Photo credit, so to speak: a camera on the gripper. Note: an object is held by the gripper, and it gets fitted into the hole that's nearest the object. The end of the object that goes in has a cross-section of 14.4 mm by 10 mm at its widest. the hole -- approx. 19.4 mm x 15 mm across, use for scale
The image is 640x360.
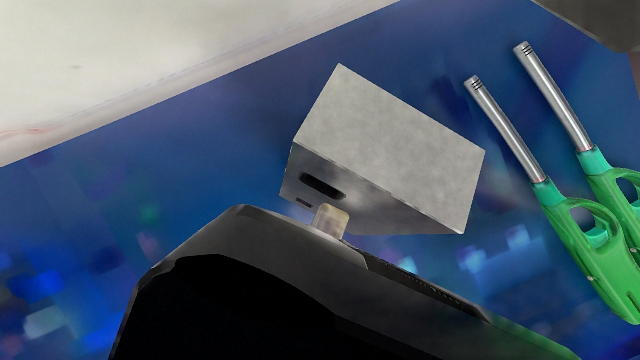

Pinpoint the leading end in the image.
(334, 208)

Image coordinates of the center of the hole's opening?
(321, 187)

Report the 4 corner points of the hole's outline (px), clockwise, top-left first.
(303, 171), (346, 194), (335, 200), (298, 180)

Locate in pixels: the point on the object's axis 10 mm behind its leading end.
(327, 228)

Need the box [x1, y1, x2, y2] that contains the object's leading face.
[318, 200, 351, 216]

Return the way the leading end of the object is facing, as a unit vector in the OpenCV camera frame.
[0.37, -0.85, 0.38]

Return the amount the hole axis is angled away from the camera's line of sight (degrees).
74°

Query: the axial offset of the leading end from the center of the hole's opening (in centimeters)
0.31 cm

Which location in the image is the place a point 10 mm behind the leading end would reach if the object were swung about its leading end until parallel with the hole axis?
(325, 228)

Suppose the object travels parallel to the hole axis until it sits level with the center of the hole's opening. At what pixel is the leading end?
(337, 203)

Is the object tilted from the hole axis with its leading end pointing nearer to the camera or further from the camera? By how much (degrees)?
Further, 4°

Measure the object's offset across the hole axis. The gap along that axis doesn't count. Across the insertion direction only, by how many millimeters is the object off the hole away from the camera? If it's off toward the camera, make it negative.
+11.9 mm

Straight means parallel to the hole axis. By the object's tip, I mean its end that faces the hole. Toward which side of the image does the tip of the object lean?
Left

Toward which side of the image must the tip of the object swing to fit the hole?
Right

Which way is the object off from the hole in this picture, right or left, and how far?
Right, 9.8 mm

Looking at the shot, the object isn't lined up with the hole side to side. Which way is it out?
Right
